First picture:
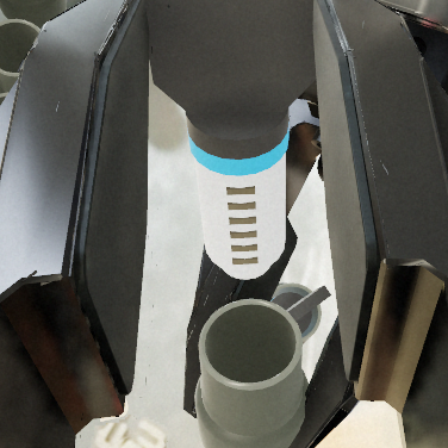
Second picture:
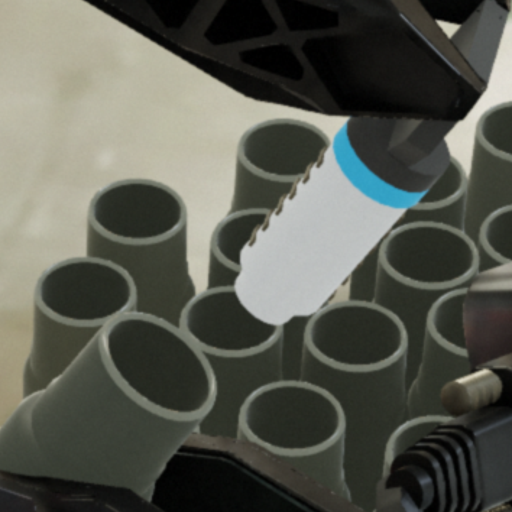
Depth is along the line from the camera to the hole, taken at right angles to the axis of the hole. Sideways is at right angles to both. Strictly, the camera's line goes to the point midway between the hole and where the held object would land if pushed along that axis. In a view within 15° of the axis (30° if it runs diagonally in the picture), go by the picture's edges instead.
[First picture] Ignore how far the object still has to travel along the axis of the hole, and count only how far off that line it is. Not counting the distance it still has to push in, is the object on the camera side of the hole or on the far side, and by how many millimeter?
On the far side, 6 mm.
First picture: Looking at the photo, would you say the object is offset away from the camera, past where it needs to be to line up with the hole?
Yes
